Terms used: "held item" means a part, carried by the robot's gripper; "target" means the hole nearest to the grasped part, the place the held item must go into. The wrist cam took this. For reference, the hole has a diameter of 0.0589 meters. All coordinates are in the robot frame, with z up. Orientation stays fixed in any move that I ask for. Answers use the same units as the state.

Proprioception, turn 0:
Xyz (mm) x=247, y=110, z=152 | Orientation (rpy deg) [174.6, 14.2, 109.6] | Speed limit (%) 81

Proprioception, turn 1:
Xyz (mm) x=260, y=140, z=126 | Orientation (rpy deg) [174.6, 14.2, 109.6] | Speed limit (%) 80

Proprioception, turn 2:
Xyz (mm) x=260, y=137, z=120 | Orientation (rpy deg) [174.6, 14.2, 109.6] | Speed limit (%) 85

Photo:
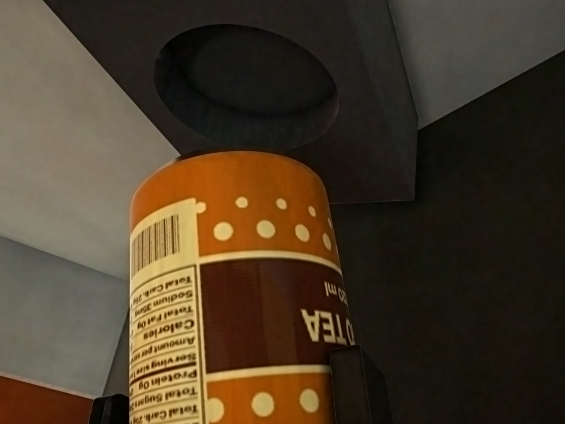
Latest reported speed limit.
85%
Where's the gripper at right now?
x=260, y=137, z=120
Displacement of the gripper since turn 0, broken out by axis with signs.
x=13, y=27, z=-32
